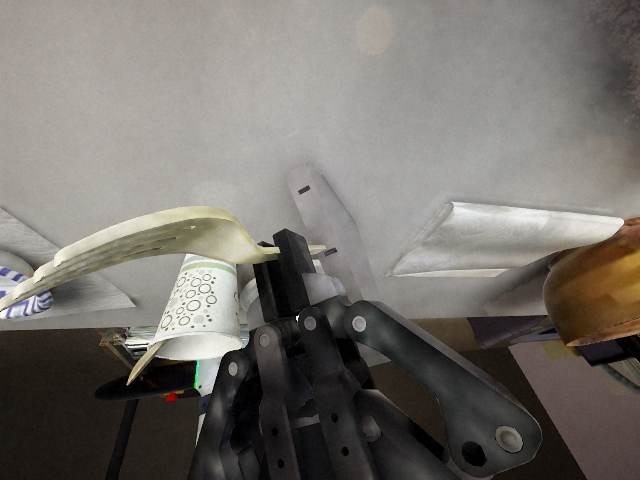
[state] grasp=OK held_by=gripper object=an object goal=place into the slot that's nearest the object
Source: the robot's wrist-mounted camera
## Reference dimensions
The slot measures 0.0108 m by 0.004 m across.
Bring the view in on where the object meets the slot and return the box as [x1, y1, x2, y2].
[270, 210, 370, 310]
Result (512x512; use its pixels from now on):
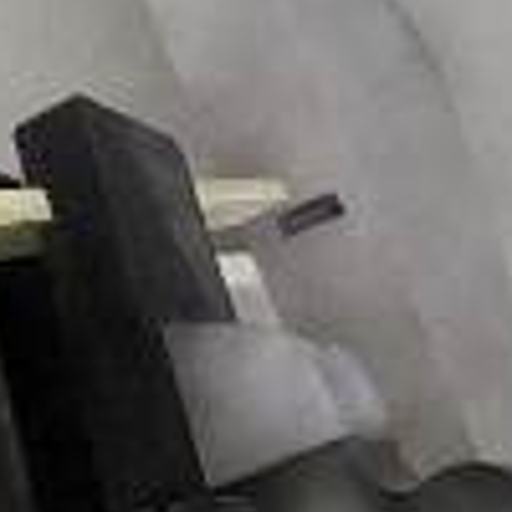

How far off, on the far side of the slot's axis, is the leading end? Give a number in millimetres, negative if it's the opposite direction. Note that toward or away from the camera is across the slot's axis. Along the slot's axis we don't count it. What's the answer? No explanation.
3.9

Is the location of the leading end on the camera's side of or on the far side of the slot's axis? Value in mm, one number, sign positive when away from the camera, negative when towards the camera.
3.9

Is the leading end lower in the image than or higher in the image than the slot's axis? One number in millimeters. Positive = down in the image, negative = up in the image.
-3.0

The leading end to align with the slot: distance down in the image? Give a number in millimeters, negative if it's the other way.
3.0

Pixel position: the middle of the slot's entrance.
(308, 214)

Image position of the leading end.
(257, 202)

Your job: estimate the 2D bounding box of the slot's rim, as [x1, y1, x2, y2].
[273, 189, 344, 239]

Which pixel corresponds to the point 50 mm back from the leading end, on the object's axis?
(113, 215)

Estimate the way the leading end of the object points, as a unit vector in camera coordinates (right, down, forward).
[0.31, 0.01, 0.95]

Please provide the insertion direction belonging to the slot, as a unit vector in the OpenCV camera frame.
[0.33, 0.00, 0.94]

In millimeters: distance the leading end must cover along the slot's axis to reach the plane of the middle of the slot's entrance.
Unclear at this size: about 0 to 18 mm. A closer look would help.

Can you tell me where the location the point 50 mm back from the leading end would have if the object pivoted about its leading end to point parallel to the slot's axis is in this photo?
(106, 221)

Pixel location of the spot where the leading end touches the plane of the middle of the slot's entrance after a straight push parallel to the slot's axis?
(282, 199)
